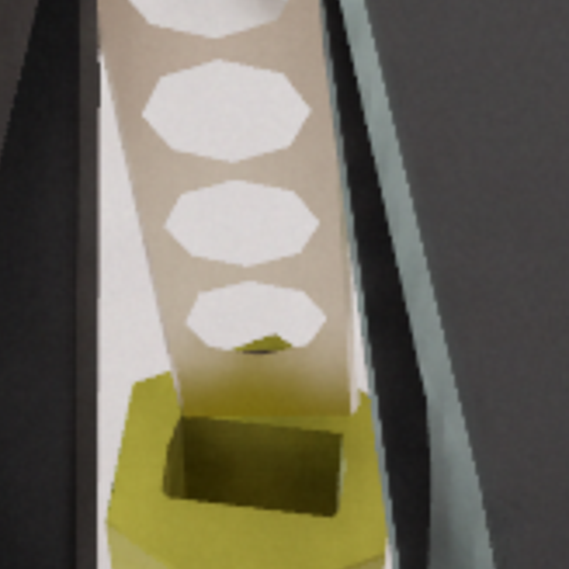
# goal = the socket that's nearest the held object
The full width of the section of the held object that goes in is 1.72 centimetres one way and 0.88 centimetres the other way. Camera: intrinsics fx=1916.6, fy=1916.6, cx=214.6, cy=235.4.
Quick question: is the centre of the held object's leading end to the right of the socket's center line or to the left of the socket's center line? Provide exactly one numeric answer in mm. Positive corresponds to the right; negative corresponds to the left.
+1
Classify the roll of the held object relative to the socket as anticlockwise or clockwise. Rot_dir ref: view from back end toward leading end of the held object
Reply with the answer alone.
Anticlockwise
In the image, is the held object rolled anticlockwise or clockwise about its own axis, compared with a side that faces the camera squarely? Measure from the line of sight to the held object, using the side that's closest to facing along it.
Clockwise
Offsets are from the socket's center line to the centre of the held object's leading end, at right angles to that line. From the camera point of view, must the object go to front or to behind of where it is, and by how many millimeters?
To front, 3 mm
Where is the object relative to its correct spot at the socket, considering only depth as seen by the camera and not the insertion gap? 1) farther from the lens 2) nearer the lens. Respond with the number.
1
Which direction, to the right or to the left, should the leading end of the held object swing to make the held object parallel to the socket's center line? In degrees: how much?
4.1° left
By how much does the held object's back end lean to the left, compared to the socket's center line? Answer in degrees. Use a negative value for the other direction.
+4.1
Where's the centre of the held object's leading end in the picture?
(269, 385)
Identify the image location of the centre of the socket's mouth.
(255, 465)
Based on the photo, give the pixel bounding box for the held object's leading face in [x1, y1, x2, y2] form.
[180, 348, 358, 422]
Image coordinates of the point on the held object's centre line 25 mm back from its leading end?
(250, 237)
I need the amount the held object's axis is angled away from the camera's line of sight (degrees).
30.7
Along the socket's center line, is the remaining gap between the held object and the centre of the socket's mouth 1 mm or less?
No
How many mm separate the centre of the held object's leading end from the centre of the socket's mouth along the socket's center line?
10 mm
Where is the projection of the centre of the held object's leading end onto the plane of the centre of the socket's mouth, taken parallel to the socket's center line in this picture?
(269, 434)
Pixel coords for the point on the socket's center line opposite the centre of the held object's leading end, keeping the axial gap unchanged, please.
(255, 416)
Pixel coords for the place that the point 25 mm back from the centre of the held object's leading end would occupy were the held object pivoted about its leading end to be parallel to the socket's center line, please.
(271, 235)
